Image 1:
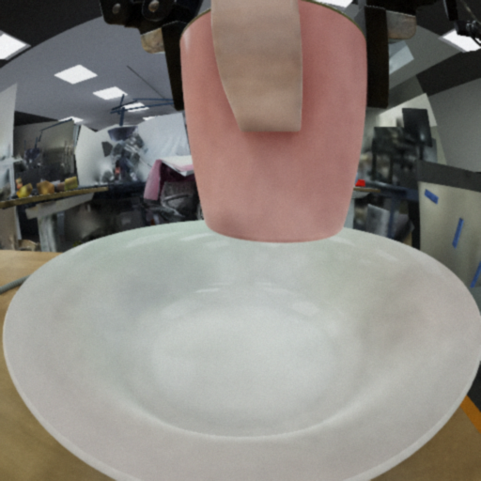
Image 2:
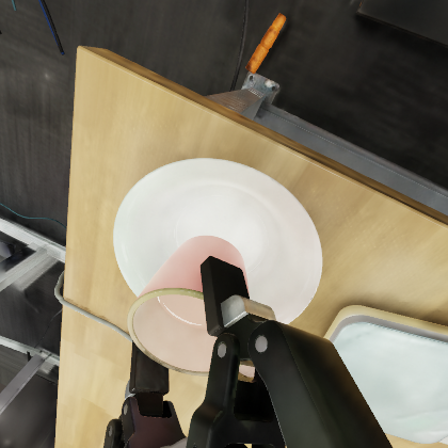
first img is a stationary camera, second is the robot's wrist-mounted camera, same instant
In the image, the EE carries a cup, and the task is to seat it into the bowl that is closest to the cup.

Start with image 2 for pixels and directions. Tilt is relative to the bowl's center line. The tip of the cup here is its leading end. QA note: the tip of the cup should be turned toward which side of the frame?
Right
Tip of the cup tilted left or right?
Left
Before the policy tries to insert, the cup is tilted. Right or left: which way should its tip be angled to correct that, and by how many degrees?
Right, 3 degrees
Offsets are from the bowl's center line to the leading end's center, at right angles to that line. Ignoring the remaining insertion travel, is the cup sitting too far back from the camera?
No.
